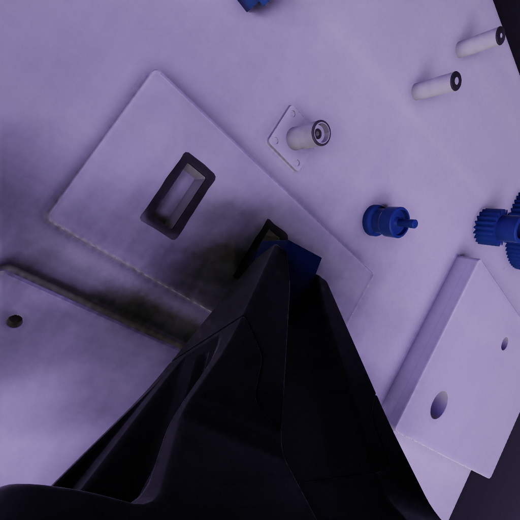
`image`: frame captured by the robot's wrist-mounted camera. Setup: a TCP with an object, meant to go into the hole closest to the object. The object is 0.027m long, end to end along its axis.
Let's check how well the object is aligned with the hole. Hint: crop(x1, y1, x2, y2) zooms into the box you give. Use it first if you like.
crop(180, 190, 350, 360)
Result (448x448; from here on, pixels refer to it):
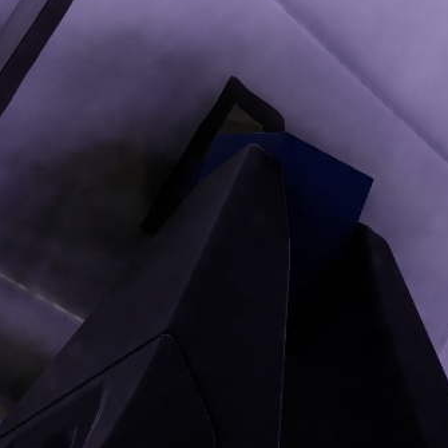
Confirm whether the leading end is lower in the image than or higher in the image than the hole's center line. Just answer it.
lower
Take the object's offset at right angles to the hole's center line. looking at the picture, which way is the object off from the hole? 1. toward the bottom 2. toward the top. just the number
1
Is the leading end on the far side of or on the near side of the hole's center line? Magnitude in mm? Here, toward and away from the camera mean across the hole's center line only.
4.4 mm to the near side
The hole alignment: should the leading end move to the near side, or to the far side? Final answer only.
far side
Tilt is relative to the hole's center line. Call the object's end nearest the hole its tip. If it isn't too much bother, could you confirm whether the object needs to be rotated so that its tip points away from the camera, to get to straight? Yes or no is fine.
No
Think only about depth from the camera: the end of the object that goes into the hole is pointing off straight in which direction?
Away from the camera
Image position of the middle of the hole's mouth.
[225, 177]
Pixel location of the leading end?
[189, 227]
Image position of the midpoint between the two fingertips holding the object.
[273, 206]
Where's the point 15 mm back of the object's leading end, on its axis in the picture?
[242, 237]
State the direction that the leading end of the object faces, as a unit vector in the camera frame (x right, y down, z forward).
[-0.43, -0.03, 0.90]
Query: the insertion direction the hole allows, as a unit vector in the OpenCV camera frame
[-0.52, -0.17, 0.84]
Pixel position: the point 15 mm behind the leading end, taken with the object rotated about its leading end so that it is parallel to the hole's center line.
[253, 255]
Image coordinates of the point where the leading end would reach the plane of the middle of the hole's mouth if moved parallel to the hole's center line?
[179, 223]
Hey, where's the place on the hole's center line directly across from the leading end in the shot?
[235, 180]
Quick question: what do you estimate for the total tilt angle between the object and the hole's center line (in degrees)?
9.8
